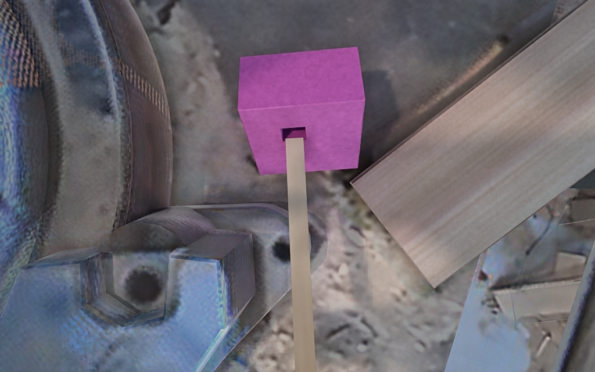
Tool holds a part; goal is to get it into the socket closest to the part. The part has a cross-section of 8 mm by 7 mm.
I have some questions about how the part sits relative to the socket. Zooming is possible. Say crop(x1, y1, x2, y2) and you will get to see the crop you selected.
crop(230, 80, 350, 200)
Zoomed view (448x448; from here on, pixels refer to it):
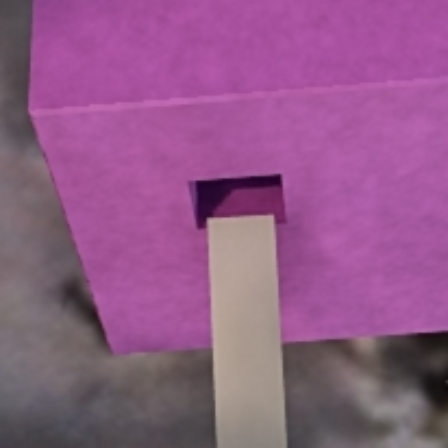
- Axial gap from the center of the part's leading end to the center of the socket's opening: 2.4 mm
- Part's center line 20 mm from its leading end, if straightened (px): (247, 370)
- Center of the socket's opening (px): (238, 202)
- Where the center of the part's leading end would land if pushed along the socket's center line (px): (241, 211)
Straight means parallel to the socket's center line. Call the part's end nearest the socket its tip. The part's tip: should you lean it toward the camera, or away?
away
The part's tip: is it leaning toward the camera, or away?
toward
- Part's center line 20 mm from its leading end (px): (249, 384)
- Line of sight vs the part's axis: 67.9 degrees
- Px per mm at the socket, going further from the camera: 4.8
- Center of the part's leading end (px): (242, 227)
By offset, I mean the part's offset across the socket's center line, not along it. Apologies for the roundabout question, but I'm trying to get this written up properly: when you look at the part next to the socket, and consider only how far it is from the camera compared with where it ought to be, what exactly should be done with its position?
Move it closer to the camera
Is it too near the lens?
No
